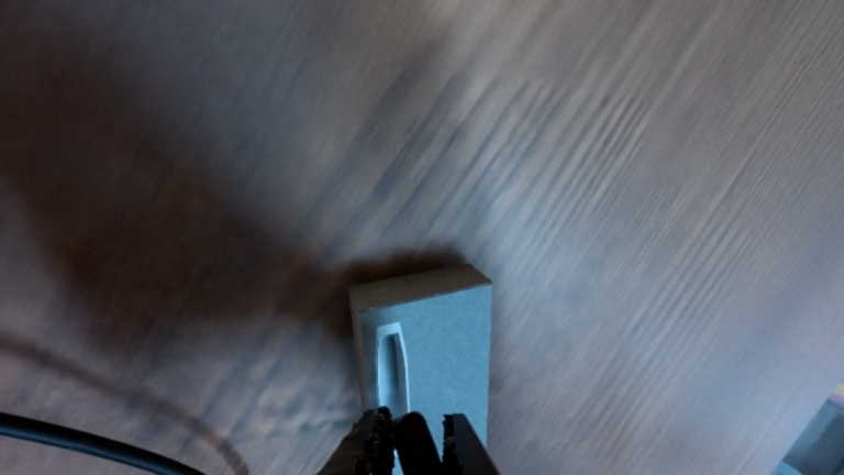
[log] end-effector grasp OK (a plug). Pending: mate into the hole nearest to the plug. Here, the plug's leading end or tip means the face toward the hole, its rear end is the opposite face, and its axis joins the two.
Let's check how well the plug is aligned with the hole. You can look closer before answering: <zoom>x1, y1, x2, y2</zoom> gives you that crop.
<zoom>250, 185, 540, 475</zoom>
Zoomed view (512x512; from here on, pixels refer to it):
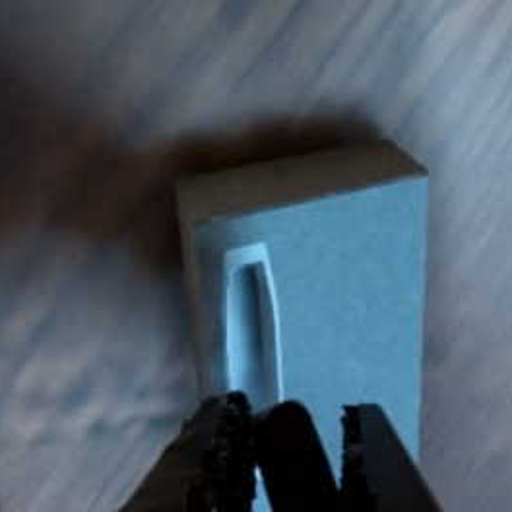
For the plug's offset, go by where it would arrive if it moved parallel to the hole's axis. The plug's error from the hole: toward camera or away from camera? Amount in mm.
Toward camera, 7.4 mm.
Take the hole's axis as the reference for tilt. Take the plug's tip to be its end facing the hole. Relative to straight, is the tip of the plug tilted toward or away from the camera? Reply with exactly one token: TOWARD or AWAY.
TOWARD
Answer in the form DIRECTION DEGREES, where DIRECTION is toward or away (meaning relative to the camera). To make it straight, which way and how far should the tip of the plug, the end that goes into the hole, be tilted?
away 22.2
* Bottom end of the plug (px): (276, 426)
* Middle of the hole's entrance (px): (254, 372)
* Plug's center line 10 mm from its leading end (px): (302, 500)
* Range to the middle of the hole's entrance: 12.3 cm
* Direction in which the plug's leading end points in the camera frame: [-0.37, -0.64, 0.67]
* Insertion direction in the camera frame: [-0.36, -0.31, 0.88]
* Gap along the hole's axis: 18.7 mm
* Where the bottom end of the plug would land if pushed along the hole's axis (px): (240, 341)
